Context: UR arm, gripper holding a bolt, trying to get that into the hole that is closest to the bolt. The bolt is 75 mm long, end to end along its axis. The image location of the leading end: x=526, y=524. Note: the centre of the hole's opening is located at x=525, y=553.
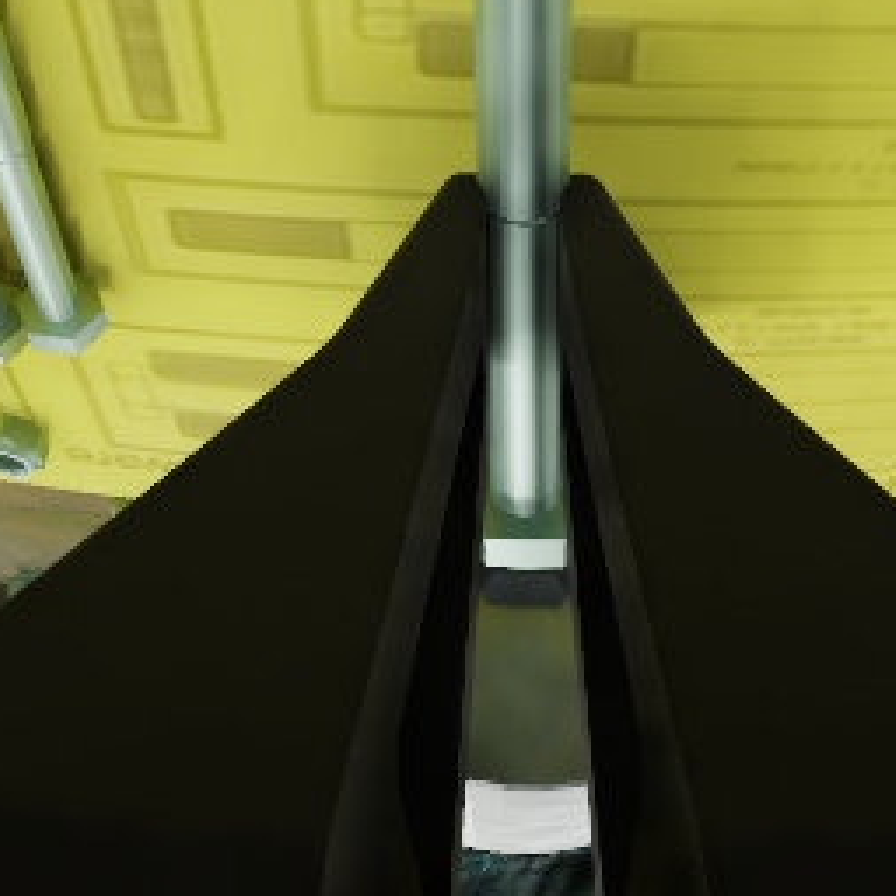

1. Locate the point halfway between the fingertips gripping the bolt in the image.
x=524, y=226

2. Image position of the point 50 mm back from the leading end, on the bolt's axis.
x=523, y=113

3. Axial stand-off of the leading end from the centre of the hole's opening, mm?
20.0 mm

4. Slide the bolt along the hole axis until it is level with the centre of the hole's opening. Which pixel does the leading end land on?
x=524, y=594

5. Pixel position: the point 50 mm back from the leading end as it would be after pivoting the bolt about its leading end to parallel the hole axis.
x=535, y=236

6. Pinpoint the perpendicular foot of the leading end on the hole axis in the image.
x=527, y=479

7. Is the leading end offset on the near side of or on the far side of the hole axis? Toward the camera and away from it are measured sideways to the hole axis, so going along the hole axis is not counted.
Near side

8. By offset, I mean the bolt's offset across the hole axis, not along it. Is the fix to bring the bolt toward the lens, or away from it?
Away from the lens, 5.4 mm.

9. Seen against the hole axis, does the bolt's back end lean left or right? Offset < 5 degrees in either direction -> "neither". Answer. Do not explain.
neither

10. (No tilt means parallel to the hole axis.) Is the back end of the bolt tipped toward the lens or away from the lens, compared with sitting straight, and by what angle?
Away from the lens, 16.0°
